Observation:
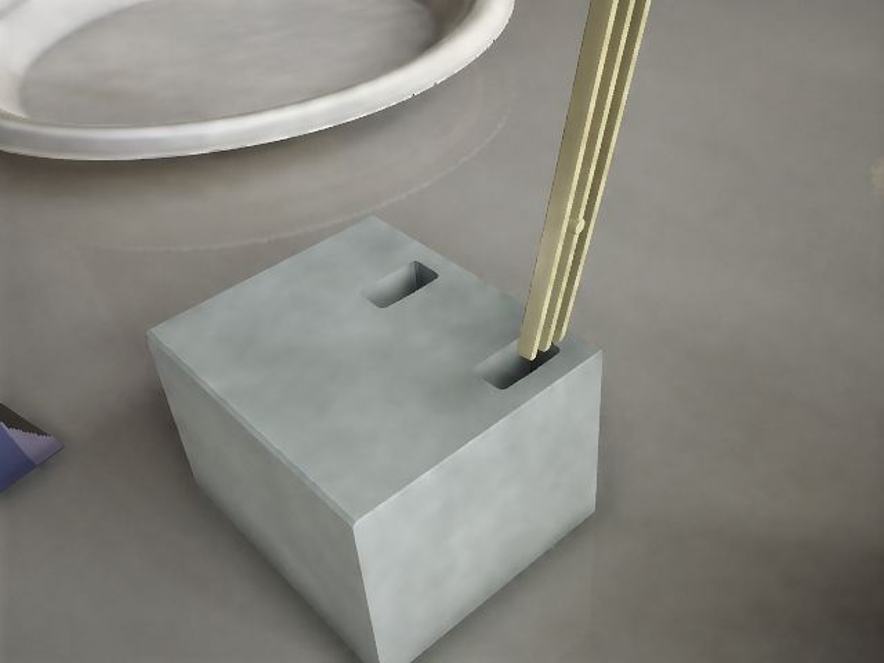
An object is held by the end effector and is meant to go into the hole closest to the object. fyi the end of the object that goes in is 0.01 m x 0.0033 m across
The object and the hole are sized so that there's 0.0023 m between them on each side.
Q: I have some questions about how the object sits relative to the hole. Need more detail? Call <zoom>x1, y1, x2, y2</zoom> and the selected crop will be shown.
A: <zoom>330, 140, 690, 500</zoom>
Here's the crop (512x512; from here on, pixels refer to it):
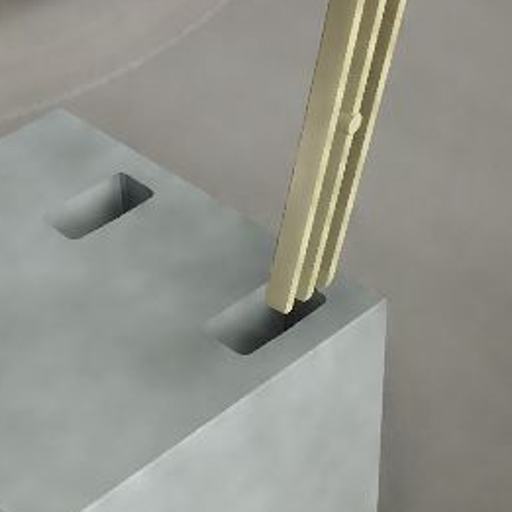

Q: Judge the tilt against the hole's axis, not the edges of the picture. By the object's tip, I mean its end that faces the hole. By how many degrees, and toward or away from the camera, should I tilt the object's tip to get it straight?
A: 5 degrees, away from the camera.

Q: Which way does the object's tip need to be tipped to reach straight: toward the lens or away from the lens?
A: Away from the lens, by 5°.

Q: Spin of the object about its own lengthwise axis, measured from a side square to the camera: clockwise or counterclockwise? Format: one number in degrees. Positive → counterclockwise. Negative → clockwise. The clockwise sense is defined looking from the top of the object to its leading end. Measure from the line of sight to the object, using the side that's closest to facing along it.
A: -27

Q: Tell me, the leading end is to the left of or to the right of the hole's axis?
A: right

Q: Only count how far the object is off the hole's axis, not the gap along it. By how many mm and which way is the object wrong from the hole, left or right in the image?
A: 4 mm right

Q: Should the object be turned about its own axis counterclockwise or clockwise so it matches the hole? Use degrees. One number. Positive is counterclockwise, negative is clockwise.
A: -8

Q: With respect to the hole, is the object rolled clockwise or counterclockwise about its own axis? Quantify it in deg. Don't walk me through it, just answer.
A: counterclockwise, 8°

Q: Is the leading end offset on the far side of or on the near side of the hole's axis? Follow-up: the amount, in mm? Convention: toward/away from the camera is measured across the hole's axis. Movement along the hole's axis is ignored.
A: near side, 6 mm

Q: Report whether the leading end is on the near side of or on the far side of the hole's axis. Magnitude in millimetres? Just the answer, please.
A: near side, 6 mm

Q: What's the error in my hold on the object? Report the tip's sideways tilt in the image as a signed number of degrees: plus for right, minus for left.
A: -12°

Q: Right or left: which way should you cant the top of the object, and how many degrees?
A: Left, 12 degrees

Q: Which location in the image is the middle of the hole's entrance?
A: (265, 313)

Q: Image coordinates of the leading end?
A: (297, 294)

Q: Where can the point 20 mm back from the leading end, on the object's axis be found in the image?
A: (336, 138)

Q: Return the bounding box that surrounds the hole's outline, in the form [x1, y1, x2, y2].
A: [197, 270, 332, 359]

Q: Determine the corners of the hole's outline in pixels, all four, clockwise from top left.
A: (197, 327), (285, 270), (332, 299), (244, 359)

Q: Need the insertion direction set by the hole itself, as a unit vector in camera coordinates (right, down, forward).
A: [0.07, 0.77, 0.63]

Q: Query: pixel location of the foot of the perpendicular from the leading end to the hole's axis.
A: (264, 263)

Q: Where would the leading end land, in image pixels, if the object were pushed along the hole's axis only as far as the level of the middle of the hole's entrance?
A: (298, 345)
